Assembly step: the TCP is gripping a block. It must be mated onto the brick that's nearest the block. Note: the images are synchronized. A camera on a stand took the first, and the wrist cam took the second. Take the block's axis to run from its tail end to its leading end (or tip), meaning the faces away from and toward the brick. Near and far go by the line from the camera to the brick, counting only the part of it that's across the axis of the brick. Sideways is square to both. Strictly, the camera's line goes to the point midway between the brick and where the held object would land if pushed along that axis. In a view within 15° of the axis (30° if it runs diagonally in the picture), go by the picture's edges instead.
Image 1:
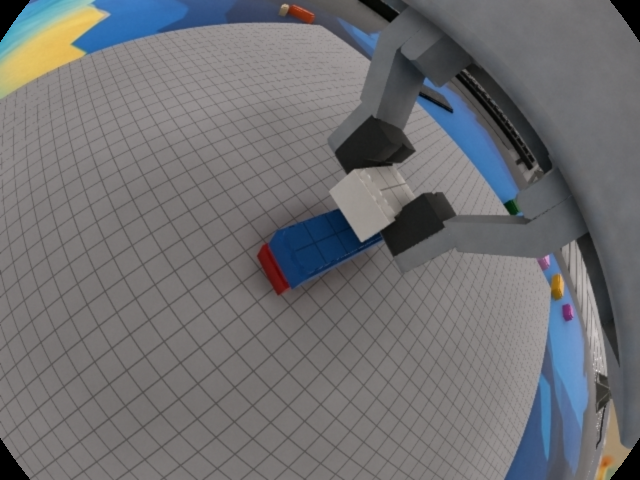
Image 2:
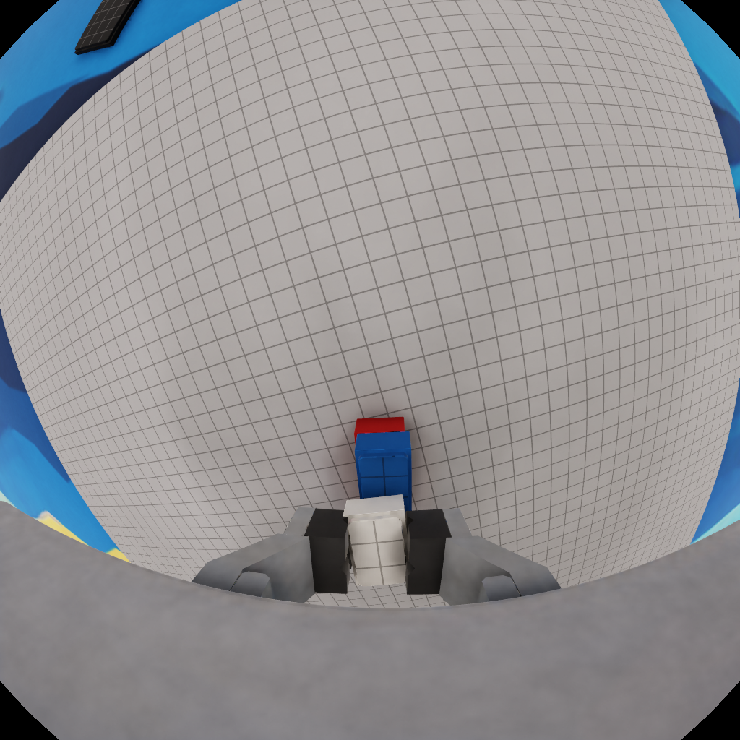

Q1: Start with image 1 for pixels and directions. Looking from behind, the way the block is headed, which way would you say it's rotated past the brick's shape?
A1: Counterclockwise.
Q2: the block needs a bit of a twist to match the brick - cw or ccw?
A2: cw
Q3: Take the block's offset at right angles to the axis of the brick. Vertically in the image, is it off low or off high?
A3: High
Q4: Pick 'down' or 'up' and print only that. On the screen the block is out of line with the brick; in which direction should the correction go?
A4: down
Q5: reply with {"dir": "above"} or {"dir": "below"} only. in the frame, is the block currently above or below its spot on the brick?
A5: {"dir": "above"}
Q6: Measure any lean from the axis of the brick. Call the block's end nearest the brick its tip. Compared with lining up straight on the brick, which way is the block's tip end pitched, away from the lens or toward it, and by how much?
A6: Toward the lens, 16°
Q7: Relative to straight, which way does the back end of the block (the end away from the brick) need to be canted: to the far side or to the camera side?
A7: Camera side
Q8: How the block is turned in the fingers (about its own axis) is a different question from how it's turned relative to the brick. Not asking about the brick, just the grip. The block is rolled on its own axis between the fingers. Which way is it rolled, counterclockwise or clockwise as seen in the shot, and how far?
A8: Counterclockwise, 8°
